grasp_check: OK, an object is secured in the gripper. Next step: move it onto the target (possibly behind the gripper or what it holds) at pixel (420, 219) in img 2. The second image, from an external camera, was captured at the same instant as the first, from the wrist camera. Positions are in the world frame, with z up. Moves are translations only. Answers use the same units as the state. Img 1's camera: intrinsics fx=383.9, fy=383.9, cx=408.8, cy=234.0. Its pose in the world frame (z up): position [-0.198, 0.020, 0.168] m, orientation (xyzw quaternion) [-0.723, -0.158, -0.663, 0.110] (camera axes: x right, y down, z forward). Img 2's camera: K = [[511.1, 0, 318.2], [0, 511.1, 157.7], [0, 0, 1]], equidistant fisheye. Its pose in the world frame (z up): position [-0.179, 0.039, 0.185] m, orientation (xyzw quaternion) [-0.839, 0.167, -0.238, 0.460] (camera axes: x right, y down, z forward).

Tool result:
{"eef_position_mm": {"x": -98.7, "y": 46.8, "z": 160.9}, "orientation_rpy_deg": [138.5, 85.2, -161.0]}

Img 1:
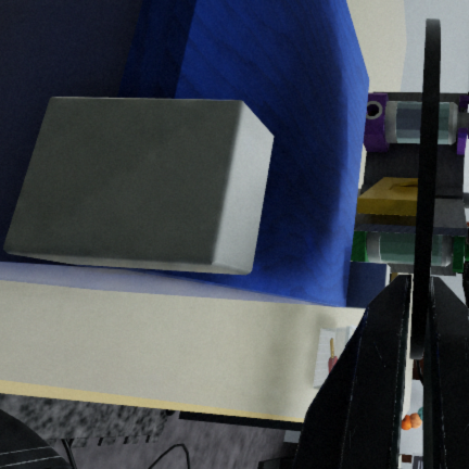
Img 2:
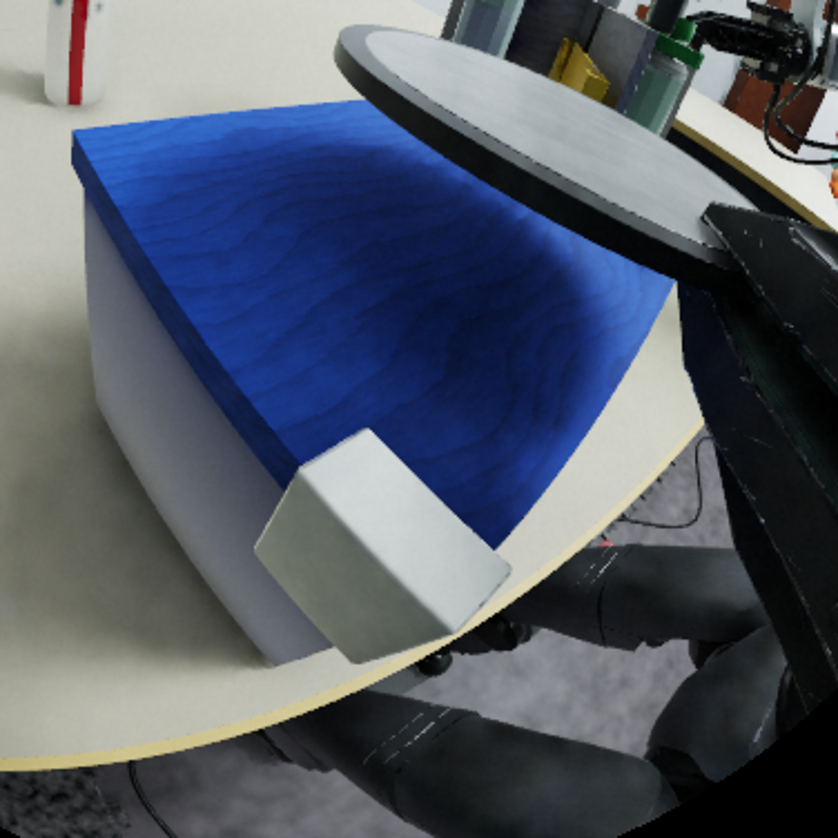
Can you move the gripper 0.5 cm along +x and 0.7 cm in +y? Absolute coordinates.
{"x": -93.7, "y": 53.8, "z": 160.9}
